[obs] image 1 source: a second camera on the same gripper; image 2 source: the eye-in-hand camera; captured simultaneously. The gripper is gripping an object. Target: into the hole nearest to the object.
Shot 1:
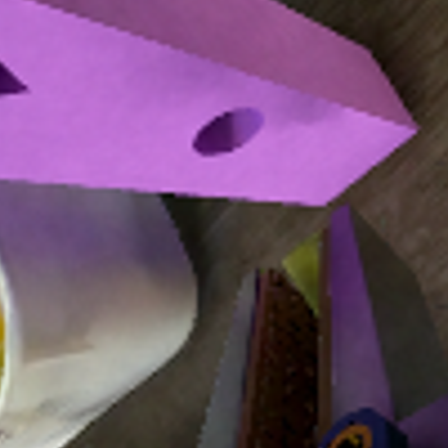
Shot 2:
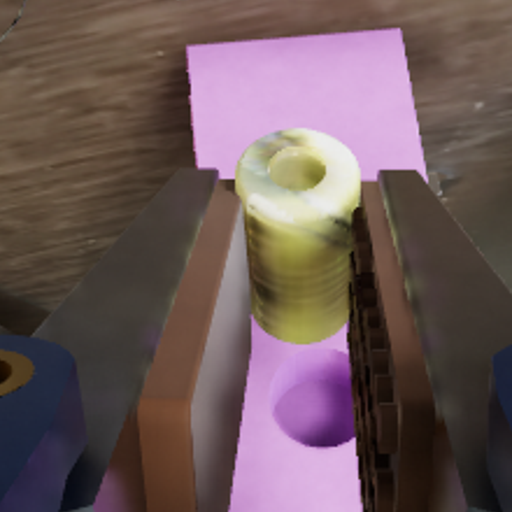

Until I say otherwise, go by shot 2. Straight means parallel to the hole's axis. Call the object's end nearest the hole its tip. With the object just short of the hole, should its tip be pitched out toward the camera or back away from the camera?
Back away from the camera
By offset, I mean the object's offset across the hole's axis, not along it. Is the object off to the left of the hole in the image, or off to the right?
It's off to the left.
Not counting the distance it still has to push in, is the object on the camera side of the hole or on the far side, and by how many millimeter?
On the far side, 1.5 mm.
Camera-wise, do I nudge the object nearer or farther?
nearer
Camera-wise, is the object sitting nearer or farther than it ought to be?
farther
